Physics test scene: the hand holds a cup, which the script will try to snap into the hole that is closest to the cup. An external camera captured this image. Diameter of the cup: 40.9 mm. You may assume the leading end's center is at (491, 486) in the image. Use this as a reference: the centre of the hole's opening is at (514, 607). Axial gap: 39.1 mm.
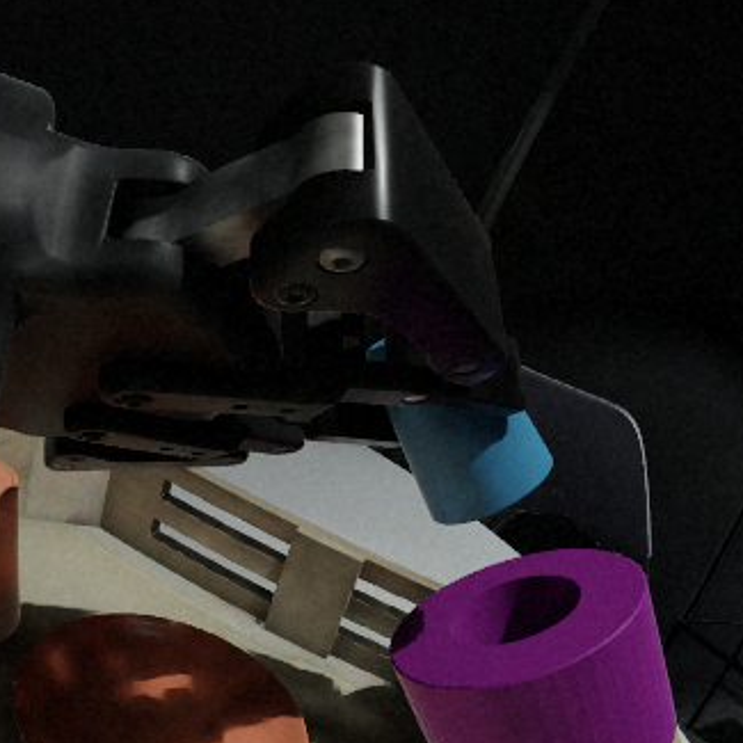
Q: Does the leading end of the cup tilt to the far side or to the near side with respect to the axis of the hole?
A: far side
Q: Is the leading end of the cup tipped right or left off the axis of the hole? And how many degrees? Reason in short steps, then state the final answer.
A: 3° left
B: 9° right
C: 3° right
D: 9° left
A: Leading end at (491, 486)
20 mm back along its center line: (462, 429)
If it were straight, that would be at (472, 424)
The difference has a component of 10.8 px left
At about 3.38 px/mm, that's 10.8 / 3.38 = 3.2 mm
Its back end leans asin(3.2 / 20) = 9° that way, so its leading end points right
Answer: B
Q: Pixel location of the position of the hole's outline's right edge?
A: (579, 586)
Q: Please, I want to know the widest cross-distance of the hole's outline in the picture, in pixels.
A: 136 px
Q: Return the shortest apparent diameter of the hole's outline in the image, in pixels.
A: 60 px
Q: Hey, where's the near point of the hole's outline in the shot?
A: (523, 639)
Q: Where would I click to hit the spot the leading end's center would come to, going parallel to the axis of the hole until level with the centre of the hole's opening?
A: (526, 598)
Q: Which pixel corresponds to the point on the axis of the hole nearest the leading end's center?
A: (478, 494)
